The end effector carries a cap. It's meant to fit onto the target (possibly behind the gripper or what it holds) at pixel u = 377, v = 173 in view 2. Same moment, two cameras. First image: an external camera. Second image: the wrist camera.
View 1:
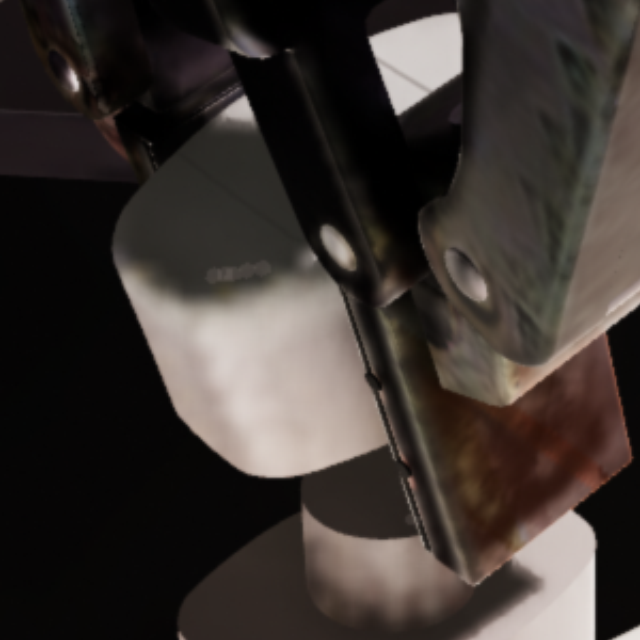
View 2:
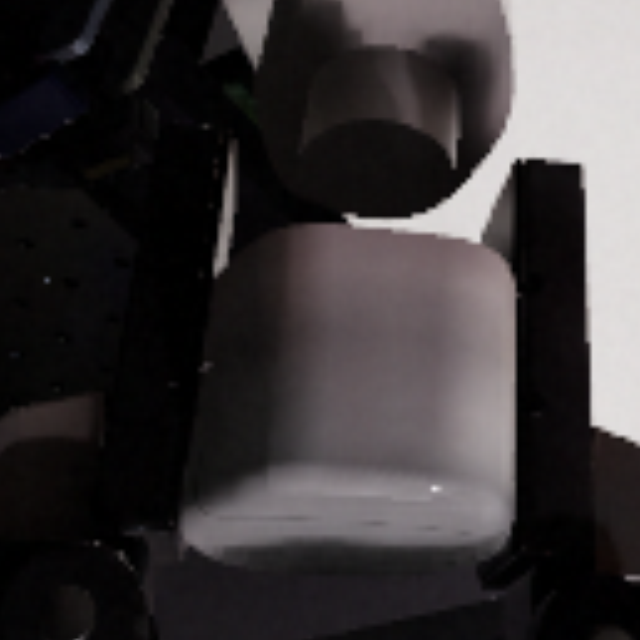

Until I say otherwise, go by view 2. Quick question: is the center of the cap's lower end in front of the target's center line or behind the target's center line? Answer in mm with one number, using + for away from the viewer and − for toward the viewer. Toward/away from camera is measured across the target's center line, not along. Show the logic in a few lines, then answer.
View 2: leading end at (360, 310), target at (377, 173)
View 1: leading end at (393, 316), target at (388, 485)
Let g be the gap along the axis, d the offset away from view 2's camera, and s the offset to the right in view 2
s ≈ -0.5 mm
In view 2 it looks 13.5 mm out along the axis: 0.77 g + 0.64 d = 13.5
In view 1 it looks 16.4 mm out along the axis: 0.82 g - 0.37 d - 0.44 s = 16.4
Solving: g = 19.0 mm, d = -1.7 mm
Final answer: -1.7
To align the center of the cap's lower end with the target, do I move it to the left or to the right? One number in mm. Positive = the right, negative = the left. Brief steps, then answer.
Leading end at (360, 310), target at (377, 173)
Gap along the axis ≈ 19.0 mm
Pushed straight on, it lands at (373, 163)
Its miss has a component of 4.1 px to the left
Scale that way ≈ 8.83 px/mm
Offset = 4.1 / 8.83 = 0.5 mm
Final answer: 0.5
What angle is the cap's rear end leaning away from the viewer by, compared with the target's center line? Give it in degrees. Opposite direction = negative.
15
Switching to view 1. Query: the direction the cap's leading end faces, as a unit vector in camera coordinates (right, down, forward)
[0.22, 0.72, 0.66]
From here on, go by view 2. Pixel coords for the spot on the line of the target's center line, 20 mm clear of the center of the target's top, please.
(363, 329)
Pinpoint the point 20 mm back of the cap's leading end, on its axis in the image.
(344, 528)
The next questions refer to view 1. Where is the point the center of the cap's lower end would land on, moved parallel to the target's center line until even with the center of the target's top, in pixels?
(398, 476)
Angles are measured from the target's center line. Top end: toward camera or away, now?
toward
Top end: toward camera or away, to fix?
away
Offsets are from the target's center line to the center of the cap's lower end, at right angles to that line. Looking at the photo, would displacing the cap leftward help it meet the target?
Yes
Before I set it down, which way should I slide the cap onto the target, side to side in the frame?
Left
